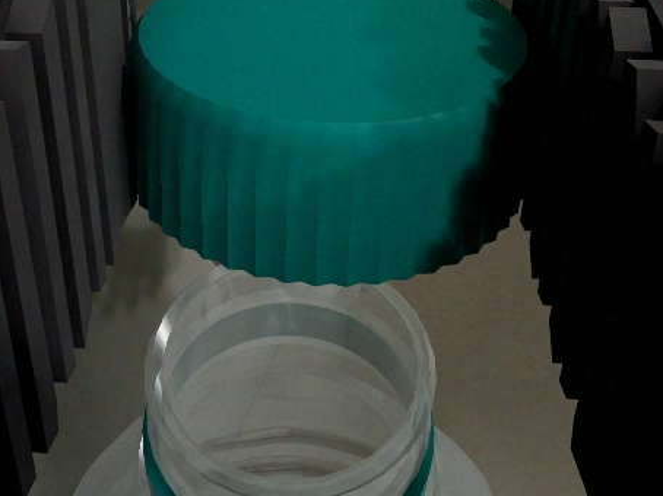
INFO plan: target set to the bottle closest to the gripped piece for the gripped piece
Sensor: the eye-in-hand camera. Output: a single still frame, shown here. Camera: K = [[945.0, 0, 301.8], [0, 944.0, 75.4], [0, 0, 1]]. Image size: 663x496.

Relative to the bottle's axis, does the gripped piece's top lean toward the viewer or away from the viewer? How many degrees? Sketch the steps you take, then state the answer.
Leading end at x=327, y=157
10 mm back along its center line: x=331, y=48
If it were straight, that would be at x=332, y=62
The difference has a component of 15.0 px away from the viewer
At about 7.95 px/mm, that's 15.0 / 7.95 = 1.9 mm
Its top leans asin(1.9 / 10) = 11° that way, so its leading end points toward the viewer
So: 11 degrees away
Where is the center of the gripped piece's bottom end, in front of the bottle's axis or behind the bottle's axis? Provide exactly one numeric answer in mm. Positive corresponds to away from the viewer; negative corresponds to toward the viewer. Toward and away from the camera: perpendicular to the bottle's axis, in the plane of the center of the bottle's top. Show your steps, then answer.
Leading end at x=327, y=157, bottle at x=290, y=355
Gap along the axis ≈ 23.7 mm
Pushed straight on, it lands at x=316, y=333
Its miss has a component of 23.1 px away from the viewer
Scale that way ≈ 8.75 px/mm
Offset = 23.1 / 8.75 = 2.6 mm
So: 2.6
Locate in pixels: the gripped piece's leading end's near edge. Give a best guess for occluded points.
x=323, y=287
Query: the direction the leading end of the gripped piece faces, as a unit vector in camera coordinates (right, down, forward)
[-0.02, 0.88, 0.47]
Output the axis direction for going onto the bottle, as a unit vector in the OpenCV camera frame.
[-0.03, 0.78, 0.63]
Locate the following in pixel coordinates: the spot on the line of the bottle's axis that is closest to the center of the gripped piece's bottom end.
x=296, y=179
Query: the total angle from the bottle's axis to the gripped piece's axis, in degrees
11
